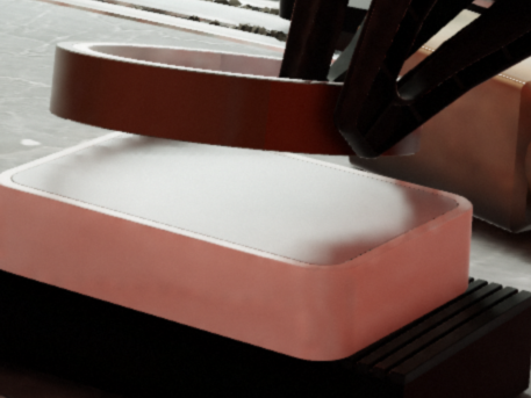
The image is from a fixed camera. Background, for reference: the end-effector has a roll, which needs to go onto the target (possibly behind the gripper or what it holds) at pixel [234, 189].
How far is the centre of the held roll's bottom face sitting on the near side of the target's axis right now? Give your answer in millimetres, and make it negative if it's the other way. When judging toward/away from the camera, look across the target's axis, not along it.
-8
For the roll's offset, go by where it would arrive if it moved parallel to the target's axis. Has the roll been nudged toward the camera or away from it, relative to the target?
Away from it
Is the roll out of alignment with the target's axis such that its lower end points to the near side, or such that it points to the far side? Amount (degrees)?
12° to the near side
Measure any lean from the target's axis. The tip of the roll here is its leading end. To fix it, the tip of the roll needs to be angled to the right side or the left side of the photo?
It needs to be angled to the right side.
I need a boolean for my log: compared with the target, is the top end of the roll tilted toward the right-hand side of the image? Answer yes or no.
yes
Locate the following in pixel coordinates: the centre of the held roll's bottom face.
[235, 129]
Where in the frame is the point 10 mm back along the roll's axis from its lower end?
[239, 89]
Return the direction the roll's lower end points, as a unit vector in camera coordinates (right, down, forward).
[-0.11, 0.99, 0.09]
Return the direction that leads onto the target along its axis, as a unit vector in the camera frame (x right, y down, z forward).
[-0.06, 0.95, 0.29]
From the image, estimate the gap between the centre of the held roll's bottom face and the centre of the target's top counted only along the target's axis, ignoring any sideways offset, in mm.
13
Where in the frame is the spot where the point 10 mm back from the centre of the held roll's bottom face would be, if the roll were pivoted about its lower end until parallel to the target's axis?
[237, 90]
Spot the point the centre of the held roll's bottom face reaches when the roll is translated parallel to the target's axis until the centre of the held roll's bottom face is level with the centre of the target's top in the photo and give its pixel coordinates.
[232, 178]
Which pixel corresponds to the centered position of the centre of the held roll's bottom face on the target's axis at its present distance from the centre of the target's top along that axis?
[237, 140]
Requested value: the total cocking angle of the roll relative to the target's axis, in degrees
12
